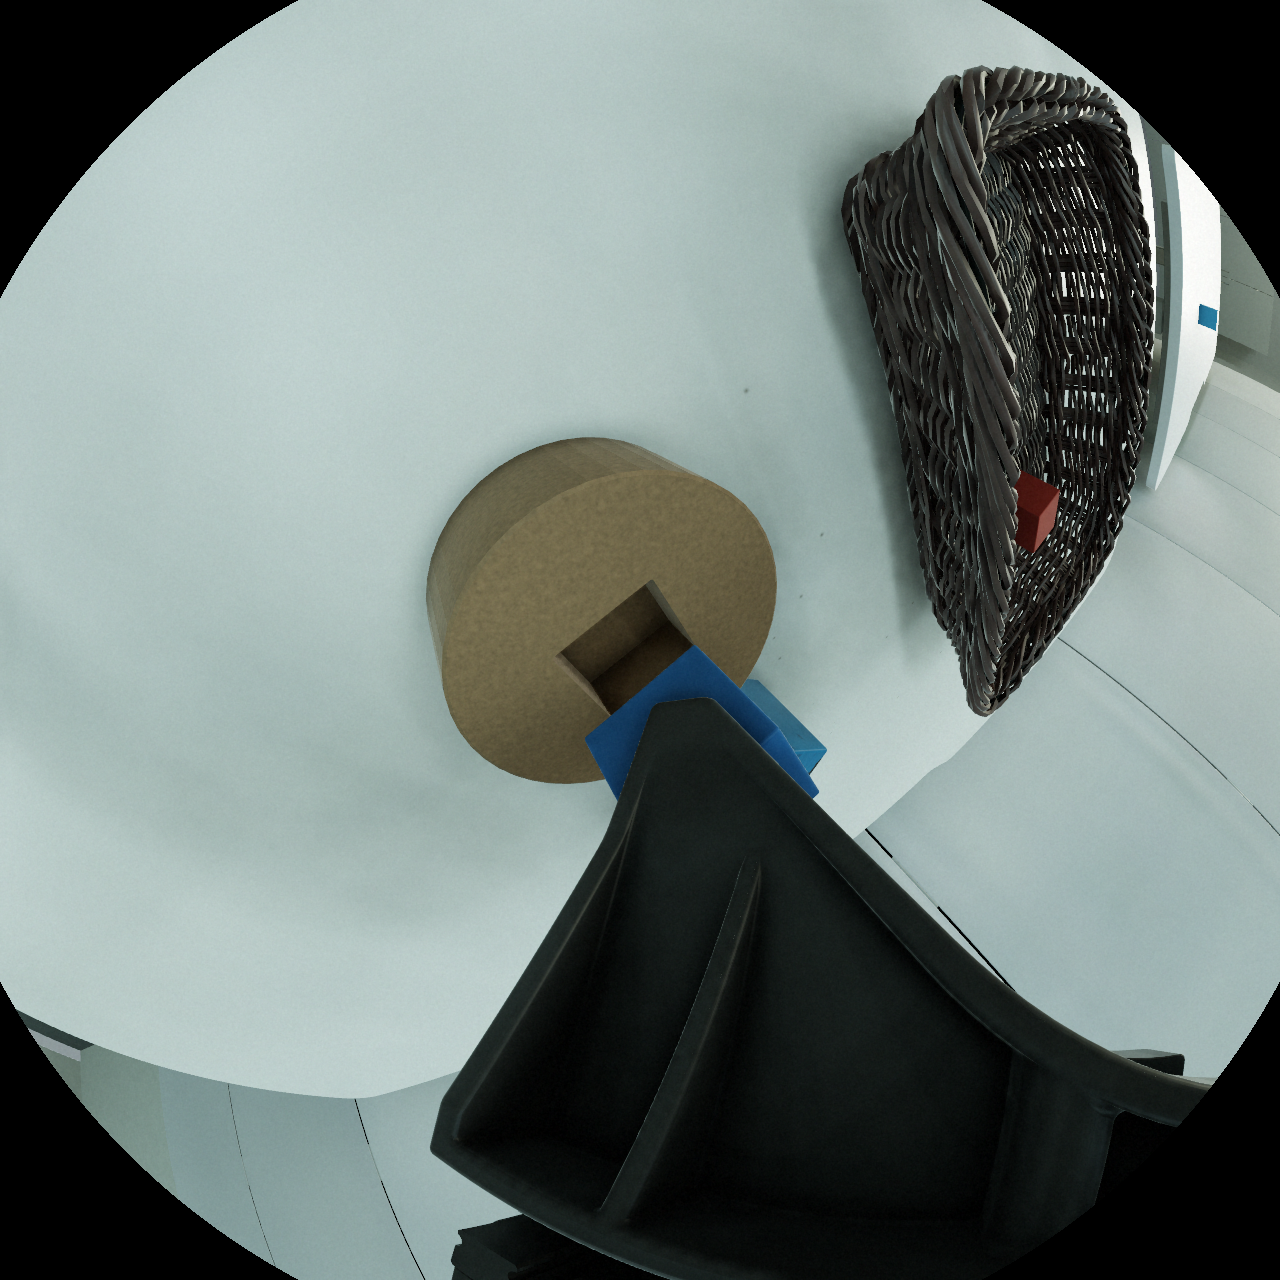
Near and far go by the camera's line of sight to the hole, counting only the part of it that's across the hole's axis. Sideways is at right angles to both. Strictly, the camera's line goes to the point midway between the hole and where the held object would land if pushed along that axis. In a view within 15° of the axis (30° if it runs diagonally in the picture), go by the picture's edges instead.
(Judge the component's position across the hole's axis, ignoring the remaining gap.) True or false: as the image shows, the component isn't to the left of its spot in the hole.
False

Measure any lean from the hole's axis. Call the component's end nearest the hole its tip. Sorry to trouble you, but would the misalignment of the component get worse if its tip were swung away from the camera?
Yes

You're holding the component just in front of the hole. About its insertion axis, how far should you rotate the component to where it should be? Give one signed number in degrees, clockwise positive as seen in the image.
+2°
